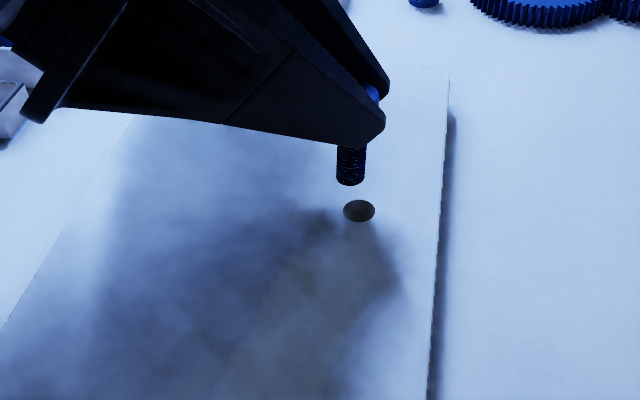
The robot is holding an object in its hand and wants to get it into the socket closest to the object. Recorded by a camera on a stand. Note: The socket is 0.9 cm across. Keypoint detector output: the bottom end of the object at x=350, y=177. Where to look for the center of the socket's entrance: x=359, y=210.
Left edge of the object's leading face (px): x=335, y=176
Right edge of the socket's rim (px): x=374, y=210
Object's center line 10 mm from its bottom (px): x=351, y=149
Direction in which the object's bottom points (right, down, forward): [-0.01, 0.72, 0.69]
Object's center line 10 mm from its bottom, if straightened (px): x=349, y=149
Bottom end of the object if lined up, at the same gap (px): x=359, y=188
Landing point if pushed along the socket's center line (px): x=350, y=199
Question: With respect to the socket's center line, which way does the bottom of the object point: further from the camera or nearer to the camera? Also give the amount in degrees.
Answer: 0°
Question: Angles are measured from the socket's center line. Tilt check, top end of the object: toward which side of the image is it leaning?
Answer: Right
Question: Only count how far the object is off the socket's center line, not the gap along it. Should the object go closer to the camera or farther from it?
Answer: Closer
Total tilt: 3°
